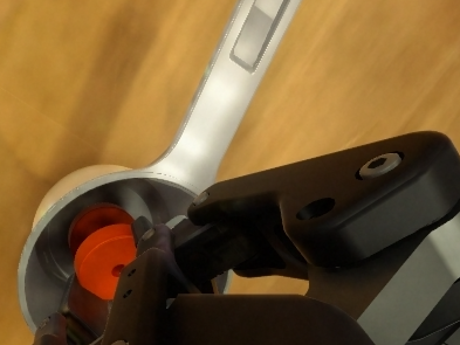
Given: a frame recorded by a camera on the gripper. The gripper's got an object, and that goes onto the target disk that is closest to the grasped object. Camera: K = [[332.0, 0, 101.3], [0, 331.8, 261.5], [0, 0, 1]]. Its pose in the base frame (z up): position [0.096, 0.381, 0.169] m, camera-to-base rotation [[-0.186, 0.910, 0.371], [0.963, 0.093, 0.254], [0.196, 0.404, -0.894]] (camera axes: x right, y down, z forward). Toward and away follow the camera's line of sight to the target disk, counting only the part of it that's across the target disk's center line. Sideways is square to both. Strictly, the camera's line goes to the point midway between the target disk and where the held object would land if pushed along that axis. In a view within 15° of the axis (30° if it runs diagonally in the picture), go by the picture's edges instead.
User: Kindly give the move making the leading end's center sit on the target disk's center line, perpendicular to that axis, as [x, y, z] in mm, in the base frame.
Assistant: [-0.4, 0.7, 0.0]
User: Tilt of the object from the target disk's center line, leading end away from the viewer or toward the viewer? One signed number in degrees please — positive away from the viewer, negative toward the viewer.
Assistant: -15.9
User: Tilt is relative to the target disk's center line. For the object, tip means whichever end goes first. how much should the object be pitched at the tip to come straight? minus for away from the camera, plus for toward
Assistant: -15.9°
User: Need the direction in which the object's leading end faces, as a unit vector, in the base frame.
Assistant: [-0.24, -0.14, -0.96]
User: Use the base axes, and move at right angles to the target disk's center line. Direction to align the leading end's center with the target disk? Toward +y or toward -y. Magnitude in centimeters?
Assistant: +y, 0.07 cm
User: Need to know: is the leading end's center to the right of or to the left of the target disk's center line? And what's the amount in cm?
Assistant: left, 0.07 cm
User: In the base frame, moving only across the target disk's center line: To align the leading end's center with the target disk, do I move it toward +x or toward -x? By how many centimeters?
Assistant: -x, 0.04 cm
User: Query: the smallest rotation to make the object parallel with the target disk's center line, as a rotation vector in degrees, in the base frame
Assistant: [8, -14, 0]
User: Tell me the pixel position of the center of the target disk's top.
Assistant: (106, 242)
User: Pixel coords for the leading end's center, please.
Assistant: (112, 256)
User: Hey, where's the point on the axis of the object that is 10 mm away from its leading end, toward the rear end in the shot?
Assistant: (119, 270)
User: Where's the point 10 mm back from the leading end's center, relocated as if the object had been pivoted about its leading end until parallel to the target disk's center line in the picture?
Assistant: (118, 265)
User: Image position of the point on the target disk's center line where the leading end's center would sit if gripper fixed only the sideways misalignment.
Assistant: (114, 256)
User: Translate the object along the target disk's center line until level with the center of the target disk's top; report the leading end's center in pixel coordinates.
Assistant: (104, 243)
